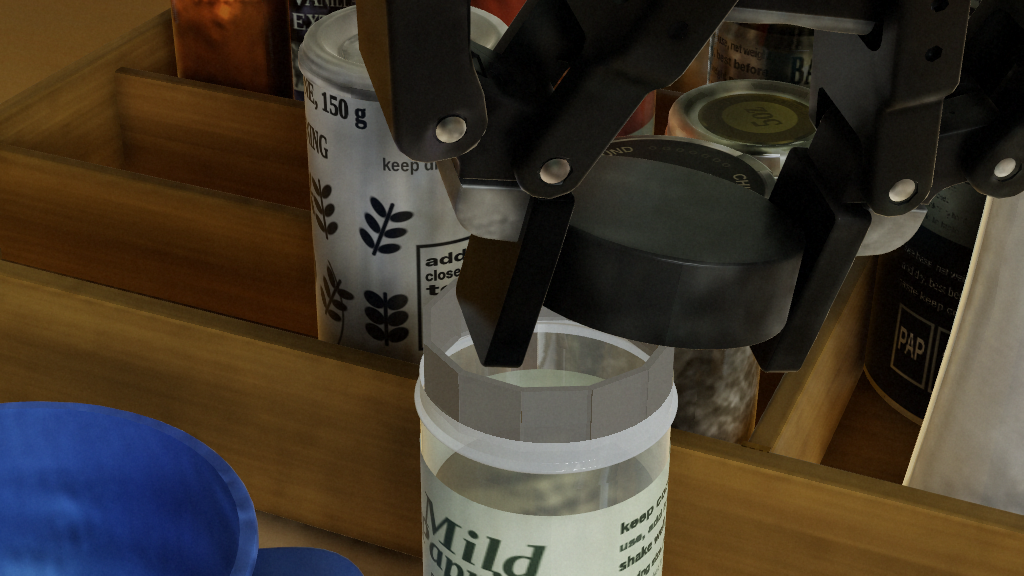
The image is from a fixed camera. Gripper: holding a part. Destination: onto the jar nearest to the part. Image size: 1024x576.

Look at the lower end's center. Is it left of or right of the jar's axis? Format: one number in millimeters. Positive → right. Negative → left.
17
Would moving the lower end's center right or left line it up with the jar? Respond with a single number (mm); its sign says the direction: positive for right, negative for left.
-17
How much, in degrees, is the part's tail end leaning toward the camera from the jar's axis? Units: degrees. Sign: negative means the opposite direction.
-8
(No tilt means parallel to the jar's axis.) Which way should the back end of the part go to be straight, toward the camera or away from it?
Toward the camera, by 8°.
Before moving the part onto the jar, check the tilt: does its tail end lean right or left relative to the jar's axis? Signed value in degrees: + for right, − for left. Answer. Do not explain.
9
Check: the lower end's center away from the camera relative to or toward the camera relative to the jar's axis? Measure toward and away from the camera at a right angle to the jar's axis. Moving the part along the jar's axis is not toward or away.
Away
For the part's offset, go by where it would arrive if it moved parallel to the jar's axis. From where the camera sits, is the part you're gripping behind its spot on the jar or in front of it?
Behind
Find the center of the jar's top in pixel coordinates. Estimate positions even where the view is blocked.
(547, 322)
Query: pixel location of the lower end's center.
(645, 285)
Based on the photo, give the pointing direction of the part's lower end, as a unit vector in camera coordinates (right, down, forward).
[-0.17, 0.91, 0.38]
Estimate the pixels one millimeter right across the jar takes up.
5.6
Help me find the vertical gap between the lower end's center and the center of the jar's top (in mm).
5
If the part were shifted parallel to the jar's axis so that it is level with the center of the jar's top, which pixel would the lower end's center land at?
(643, 311)
